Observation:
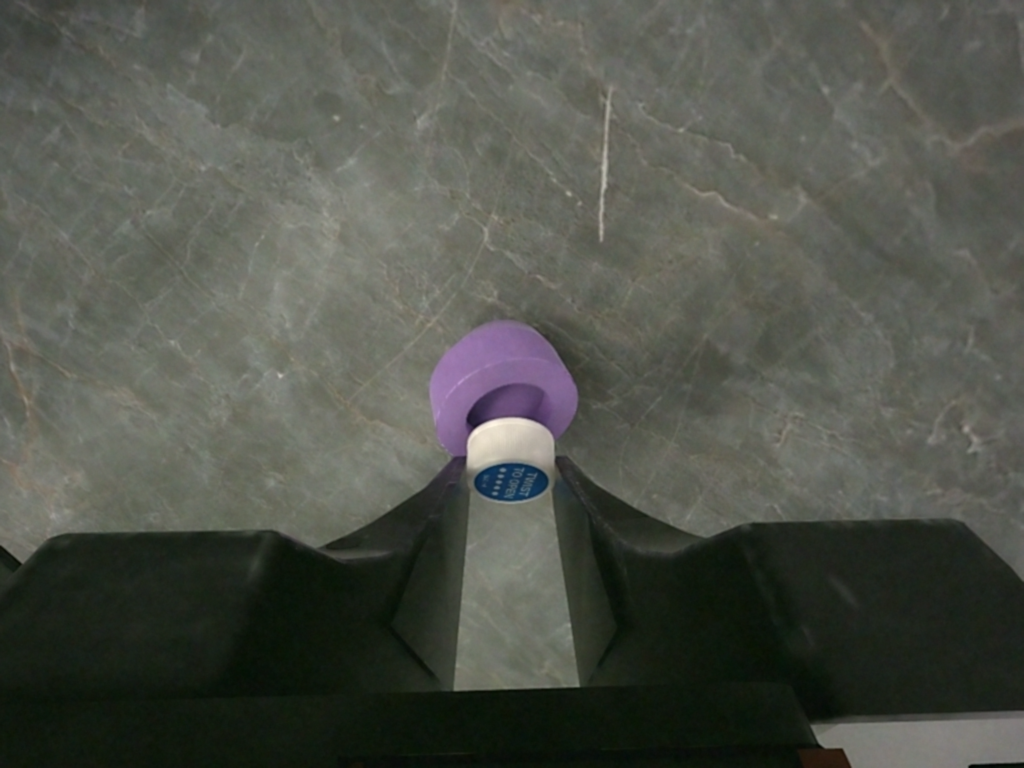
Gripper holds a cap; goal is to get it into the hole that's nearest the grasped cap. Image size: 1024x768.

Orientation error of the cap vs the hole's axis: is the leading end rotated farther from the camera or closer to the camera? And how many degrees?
closer, 2°
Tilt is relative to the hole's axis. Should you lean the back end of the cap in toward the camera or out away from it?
toward
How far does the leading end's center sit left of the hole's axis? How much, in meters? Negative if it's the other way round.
+0.003
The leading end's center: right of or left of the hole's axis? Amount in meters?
left, 0.003 m
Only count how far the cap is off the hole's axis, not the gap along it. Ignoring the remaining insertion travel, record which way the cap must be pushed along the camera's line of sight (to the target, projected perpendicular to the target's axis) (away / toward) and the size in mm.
Toward, 4 mm
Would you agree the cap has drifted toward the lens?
No
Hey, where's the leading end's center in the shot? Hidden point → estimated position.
[510, 444]
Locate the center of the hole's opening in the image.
[509, 418]
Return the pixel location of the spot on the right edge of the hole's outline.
[551, 402]
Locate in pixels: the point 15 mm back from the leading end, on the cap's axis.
[511, 481]
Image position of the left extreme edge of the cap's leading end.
[469, 450]
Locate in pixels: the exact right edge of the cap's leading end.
[553, 438]
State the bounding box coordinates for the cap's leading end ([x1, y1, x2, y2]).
[467, 417, 553, 468]
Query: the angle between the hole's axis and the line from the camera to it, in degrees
47°
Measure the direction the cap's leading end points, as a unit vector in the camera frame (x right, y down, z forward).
[-0.02, -0.72, 0.69]
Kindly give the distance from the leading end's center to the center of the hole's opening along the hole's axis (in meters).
0.009 m
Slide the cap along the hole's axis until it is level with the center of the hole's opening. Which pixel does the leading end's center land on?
[504, 427]
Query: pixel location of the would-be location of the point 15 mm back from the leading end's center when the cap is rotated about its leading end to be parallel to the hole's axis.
[522, 477]
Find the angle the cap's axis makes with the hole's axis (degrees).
16°
